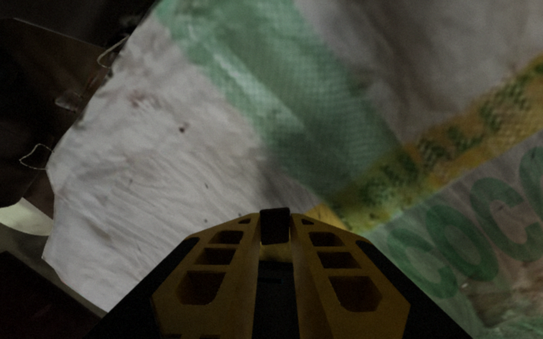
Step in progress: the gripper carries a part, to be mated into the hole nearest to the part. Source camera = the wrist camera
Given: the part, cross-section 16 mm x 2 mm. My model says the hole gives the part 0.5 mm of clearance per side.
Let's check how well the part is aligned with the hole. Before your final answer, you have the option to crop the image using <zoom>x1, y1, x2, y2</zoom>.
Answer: <zoom>210, 190, 350, 330</zoom>
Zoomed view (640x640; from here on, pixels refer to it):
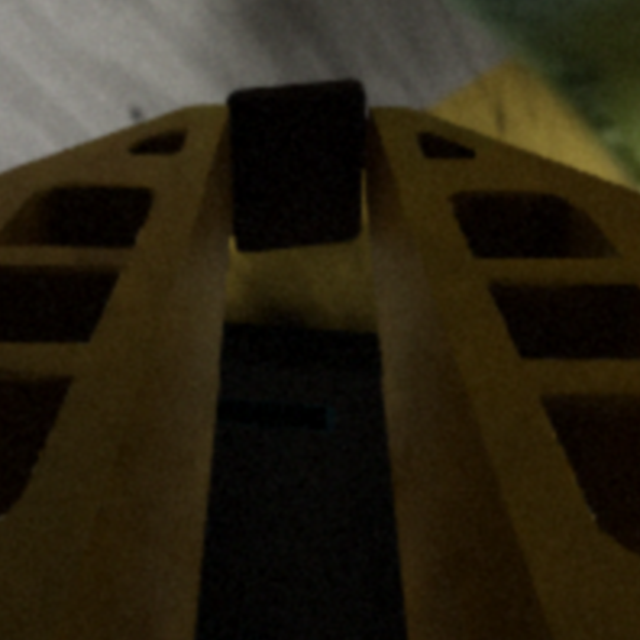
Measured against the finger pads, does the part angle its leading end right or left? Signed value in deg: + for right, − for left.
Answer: 0
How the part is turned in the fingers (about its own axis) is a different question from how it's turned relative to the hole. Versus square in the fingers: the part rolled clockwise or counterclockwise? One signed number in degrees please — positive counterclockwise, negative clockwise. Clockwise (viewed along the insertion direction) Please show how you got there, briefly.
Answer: Across its leading end, its midline runs from [234, 249] to [359, 235]
Square in the fingers, that would run from [234, 241] to [360, 242]
So it's rolled about 9° counterclockwise
=> +9
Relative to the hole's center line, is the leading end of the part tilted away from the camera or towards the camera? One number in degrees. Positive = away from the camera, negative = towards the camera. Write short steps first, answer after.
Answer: If it were straight, the part would be seen about 37° from end-on
It's seen about 42° from end-on
Its rear end leans 42 - 37 = 5° away from the camera, so its leading end points towards the camera
=> -5
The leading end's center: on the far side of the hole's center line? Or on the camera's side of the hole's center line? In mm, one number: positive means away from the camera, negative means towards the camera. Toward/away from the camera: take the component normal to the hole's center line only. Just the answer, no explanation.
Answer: +4.4
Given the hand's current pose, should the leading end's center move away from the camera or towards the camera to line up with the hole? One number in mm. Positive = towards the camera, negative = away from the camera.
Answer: +4.4
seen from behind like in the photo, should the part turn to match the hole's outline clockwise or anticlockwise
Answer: clockwise
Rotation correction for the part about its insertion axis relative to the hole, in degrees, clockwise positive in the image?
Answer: +12
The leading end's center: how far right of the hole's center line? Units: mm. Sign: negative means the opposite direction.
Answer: +4.5
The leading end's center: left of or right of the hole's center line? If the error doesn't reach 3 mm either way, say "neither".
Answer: right
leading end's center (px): [297, 242]
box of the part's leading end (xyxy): [233, 228, 361, 255]
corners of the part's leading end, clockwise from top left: [233, 243], [357, 228], [361, 241], [234, 255]
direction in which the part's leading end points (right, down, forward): [0.01, 0.91, 0.42]
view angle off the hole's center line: 27°
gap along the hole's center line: 31.6 mm
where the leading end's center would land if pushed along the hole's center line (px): [296, 381]
